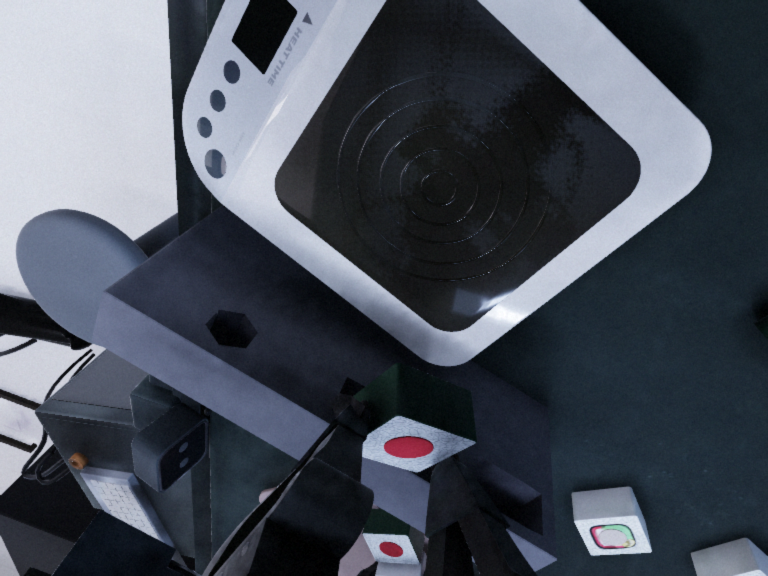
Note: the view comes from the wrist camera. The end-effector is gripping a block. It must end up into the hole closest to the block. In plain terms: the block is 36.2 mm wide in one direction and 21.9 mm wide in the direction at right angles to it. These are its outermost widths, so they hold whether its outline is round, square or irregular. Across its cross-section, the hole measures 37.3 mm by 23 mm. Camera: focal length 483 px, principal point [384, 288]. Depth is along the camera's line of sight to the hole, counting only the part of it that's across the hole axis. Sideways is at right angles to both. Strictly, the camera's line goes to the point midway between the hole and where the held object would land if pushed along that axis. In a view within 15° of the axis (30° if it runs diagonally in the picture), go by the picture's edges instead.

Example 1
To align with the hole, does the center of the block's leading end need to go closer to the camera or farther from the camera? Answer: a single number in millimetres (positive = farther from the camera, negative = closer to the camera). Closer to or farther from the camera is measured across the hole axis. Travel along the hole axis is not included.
17.0

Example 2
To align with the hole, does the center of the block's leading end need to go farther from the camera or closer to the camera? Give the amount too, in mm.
17.0 mm farther

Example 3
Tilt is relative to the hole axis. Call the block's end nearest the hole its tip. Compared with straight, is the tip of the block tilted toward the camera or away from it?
The tip is tilted 3° away from the camera.

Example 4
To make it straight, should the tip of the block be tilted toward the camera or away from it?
The tip should be tilted 3° toward the camera.

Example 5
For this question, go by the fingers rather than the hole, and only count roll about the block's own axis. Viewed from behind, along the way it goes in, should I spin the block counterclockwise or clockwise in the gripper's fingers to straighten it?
clockwise

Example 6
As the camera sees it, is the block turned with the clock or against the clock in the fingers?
against

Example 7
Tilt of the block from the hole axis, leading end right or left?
Left

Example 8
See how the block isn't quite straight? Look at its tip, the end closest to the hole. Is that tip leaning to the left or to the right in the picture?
Left

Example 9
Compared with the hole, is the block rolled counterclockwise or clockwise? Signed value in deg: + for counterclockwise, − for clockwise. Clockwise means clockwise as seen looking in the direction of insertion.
19

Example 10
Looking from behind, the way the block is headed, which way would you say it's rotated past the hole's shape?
Counterclockwise.

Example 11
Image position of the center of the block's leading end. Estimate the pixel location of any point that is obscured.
[381, 437]

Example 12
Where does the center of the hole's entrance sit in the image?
[374, 414]

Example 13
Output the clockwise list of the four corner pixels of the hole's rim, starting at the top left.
[347, 376], [414, 416], [404, 455], [331, 411]

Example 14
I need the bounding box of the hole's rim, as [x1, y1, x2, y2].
[331, 376, 414, 455]

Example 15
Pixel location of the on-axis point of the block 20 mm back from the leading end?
[410, 419]

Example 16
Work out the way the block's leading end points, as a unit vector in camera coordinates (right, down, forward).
[-0.56, 0.54, 0.62]

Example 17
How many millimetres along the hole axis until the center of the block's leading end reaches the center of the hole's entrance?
10.7 mm

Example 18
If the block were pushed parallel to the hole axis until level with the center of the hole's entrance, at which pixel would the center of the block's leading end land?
[369, 450]

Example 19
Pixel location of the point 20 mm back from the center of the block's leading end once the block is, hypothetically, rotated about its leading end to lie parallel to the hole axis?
[406, 411]

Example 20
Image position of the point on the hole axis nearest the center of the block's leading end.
[386, 401]

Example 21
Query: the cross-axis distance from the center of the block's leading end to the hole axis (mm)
19.1
